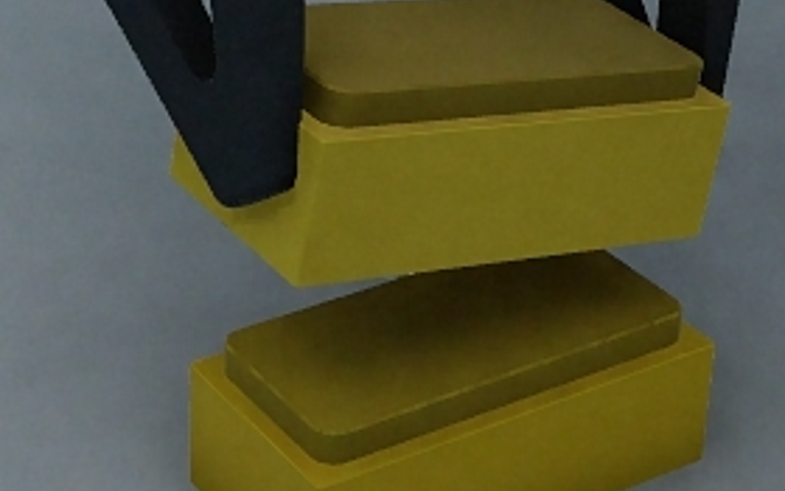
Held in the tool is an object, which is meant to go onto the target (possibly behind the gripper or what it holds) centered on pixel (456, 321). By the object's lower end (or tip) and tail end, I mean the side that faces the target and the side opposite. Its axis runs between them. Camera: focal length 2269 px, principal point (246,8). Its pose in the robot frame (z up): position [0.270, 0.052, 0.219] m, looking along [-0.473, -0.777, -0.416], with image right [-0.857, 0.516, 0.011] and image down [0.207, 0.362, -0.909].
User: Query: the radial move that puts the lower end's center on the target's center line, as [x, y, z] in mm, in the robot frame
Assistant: [-1.6, 3.4, 0.0]
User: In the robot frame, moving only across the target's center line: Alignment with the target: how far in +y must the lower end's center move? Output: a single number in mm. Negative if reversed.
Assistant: 3.4
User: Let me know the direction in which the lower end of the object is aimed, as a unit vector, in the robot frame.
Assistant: [0.17, -0.01, -0.99]
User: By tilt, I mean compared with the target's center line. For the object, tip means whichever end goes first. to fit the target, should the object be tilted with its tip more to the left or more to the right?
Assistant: right
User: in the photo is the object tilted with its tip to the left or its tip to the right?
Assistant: left
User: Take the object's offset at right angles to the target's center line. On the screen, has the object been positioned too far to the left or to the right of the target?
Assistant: It has been positioned too far to the left.
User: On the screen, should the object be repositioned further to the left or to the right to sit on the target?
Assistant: It should be repositioned further to the right.
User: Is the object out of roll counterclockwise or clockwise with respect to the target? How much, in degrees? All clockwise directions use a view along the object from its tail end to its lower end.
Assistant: Clockwise, 1°
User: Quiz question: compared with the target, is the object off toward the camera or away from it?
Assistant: Away from it
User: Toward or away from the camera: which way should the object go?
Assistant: Toward the camera
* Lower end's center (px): (437,206)
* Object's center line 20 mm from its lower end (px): (467,64)
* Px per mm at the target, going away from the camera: 4.1
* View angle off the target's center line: 58°
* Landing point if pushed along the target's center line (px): (432,313)
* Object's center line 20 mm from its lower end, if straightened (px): (445,68)
